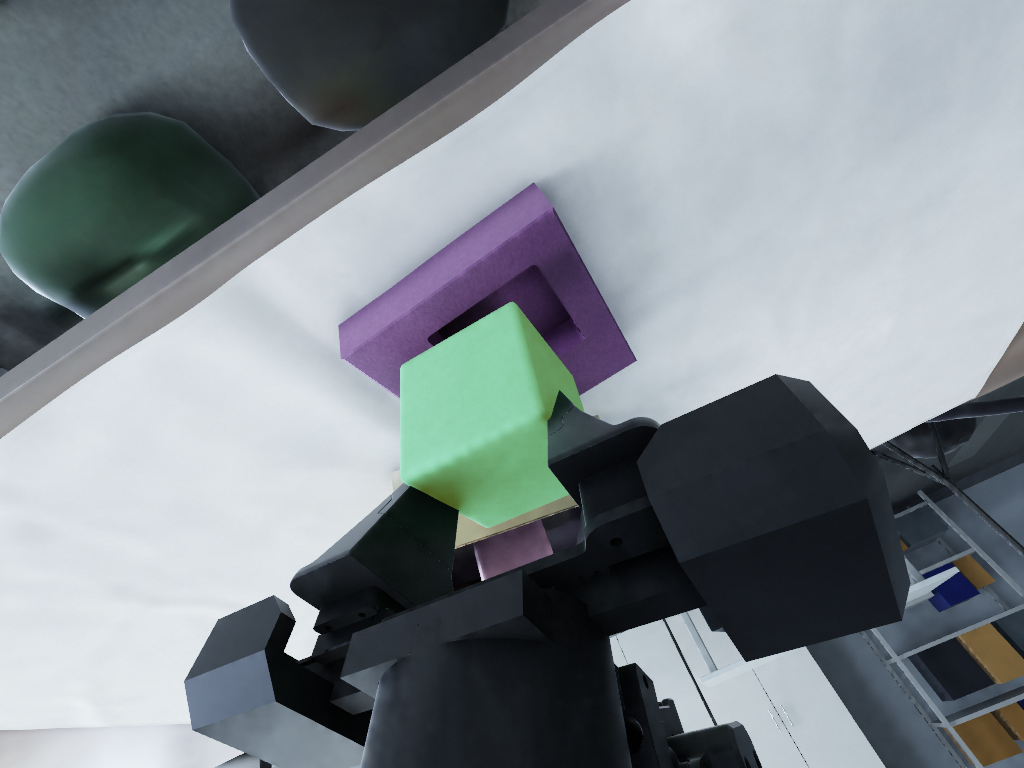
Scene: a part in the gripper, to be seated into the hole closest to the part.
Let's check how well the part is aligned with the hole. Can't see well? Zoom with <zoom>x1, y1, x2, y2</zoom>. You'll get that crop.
<zoom>270, 250, 610, 590</zoom>
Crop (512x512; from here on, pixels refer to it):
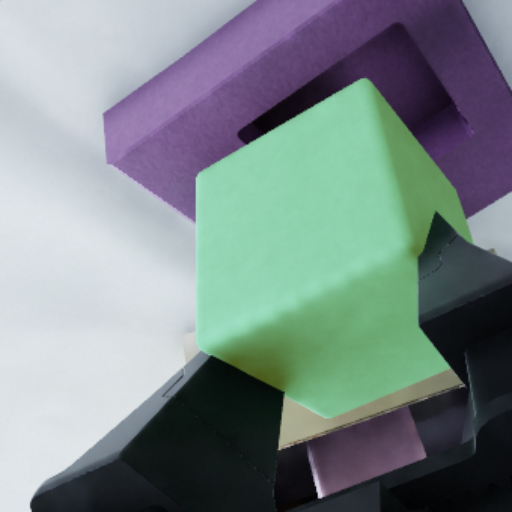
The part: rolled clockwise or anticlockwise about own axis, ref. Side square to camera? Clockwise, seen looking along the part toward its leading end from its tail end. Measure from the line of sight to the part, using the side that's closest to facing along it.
anticlockwise
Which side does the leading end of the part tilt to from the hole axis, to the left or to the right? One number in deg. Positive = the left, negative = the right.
-8
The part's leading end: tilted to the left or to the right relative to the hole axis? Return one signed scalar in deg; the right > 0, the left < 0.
8
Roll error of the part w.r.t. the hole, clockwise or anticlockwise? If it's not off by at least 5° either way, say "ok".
ok
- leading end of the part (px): (332, 181)
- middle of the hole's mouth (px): (363, 134)
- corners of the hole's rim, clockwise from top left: (233, 134), (399, 19), (475, 134), (335, 224)
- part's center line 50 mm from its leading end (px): (356, 316)
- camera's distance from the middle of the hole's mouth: 23.2 cm
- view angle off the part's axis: 47°
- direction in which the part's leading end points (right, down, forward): [-0.16, -0.74, 0.66]
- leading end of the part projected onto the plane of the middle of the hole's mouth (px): (318, 144)
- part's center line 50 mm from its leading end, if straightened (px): (381, 308)
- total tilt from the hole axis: 8°
